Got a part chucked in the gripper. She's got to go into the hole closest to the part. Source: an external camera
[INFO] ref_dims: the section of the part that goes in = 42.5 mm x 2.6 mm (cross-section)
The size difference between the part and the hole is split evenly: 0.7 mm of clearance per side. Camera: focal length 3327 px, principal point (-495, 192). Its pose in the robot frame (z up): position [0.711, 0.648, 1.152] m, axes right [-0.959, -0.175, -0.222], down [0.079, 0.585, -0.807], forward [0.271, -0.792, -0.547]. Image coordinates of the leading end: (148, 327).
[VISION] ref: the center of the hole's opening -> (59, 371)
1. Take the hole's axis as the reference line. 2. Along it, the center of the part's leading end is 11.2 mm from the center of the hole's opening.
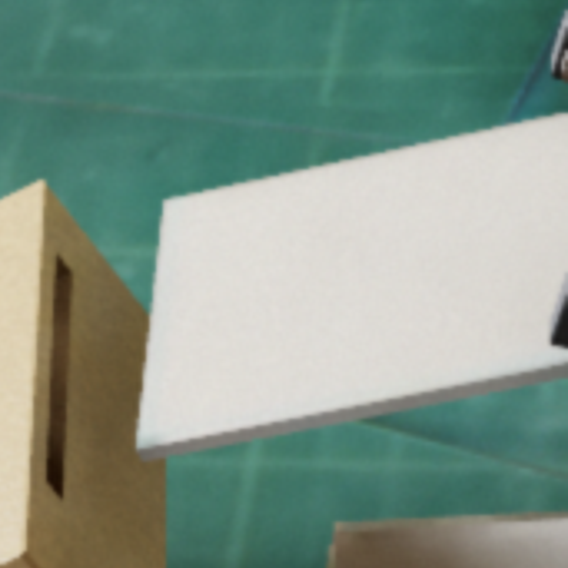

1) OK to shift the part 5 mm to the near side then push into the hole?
No. Tilt the part's rear end 11.7° toward the top of the picture and 2.1° to the near side, pivoting on its leading end. Roll it 4.8° clockwise, as seen from its rear end. Then make that move, and push it straight in.
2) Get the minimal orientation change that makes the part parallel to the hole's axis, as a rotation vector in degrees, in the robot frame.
[2, 11, 4]
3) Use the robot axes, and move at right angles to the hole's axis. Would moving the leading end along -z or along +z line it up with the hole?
+z
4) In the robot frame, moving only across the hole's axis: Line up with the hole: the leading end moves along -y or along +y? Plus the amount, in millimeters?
5 mm +y
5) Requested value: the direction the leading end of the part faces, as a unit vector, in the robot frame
[0.97, -0.08, -0.23]
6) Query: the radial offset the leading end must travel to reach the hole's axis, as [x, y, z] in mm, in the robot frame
[1.0, 4.6, 2.3]
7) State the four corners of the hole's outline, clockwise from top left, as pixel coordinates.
(55, 251), (72, 272), (63, 501), (44, 479)
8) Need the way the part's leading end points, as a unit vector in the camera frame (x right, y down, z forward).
[-0.86, 0.22, 0.46]
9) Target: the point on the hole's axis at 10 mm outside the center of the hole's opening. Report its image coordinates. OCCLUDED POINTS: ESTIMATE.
(128, 340)
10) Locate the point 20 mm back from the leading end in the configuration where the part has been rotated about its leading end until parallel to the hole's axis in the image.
(292, 263)
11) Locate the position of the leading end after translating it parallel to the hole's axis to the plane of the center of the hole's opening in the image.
(71, 362)
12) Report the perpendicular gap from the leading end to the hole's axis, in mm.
5
